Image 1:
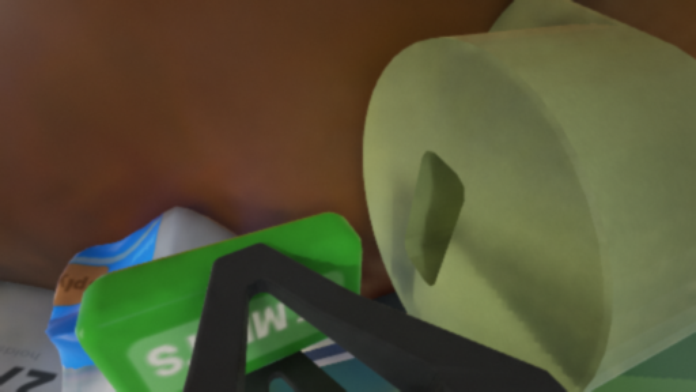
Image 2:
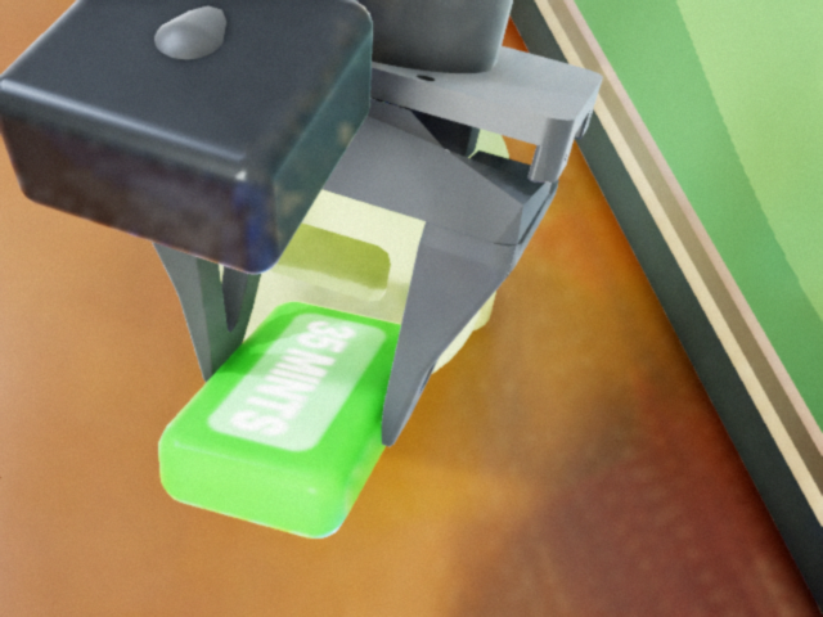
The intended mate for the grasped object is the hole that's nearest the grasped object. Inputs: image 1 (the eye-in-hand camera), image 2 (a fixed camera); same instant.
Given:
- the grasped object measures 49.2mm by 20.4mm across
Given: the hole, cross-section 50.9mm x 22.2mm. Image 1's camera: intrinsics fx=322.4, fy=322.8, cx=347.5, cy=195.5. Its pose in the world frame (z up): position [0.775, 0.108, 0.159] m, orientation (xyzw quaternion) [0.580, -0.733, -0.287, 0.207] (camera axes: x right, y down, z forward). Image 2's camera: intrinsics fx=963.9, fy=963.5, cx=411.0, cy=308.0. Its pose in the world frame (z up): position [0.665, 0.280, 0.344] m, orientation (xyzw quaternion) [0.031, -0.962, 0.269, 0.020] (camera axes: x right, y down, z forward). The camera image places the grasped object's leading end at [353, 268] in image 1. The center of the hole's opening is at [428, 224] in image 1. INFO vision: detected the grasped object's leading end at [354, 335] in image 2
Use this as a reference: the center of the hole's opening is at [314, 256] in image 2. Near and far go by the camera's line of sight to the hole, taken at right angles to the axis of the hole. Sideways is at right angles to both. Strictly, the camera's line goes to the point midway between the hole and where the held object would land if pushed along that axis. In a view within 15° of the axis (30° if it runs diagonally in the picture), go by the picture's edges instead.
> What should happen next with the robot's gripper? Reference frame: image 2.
Swing the grasped object's rear end 4.1 degrees right and 3.4 degrees away from the camera, pivoting on its leading end. Turn it 7.3 degrees clockwise, as seen from its rear end. Shift the grasped object 24 mm left. Then guide it straight in.
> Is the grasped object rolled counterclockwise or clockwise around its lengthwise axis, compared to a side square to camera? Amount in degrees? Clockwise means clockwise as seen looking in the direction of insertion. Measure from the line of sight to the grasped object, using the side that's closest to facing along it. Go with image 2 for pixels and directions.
Counterclockwise, 27.6 degrees
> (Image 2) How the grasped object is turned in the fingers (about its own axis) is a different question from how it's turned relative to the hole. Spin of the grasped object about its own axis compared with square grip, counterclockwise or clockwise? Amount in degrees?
Counterclockwise, 6.6 degrees
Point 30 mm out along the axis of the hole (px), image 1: [346, 248]
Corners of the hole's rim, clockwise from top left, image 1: [425, 143], [469, 186], [431, 292], [402, 248]
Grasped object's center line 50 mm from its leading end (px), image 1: [215, 317]
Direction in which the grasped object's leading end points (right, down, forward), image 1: [0.90, -0.24, 0.38]
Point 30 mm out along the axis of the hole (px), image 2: [280, 305]
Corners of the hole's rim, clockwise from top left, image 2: [244, 205], [393, 250], [382, 305], [239, 261]
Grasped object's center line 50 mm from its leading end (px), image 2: [289, 425]
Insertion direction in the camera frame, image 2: [0.26, -0.54, 0.80]
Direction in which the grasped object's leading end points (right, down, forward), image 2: [0.30, -0.46, 0.84]
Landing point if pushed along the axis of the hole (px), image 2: [377, 294]
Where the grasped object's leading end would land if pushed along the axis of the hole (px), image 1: [408, 251]
